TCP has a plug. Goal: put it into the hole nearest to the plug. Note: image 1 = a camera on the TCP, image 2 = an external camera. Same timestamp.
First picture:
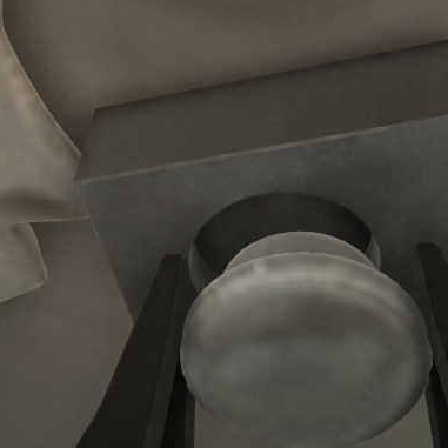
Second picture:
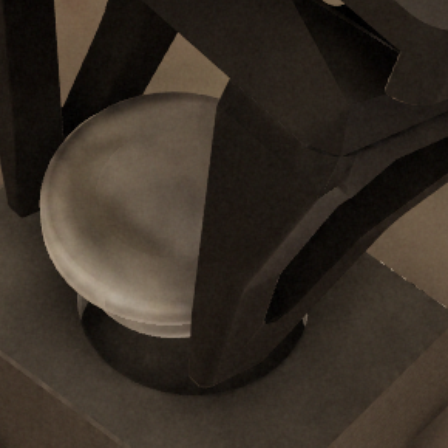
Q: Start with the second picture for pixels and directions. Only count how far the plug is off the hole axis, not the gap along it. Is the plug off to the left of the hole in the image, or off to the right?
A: It's off to the left.

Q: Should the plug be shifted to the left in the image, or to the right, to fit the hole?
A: It should be shifted to the right.

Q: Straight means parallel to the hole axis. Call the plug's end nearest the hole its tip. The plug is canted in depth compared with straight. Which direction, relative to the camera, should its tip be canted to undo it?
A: Toward the camera

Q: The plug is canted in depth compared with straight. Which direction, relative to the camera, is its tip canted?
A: Away from the camera

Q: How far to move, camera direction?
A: 1.0 mm toward the camera.

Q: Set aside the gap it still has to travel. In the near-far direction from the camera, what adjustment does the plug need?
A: Move it nearer the camera.

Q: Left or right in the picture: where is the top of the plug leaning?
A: Left

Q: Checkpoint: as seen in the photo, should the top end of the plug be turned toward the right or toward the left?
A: right

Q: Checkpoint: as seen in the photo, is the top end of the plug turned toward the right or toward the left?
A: left
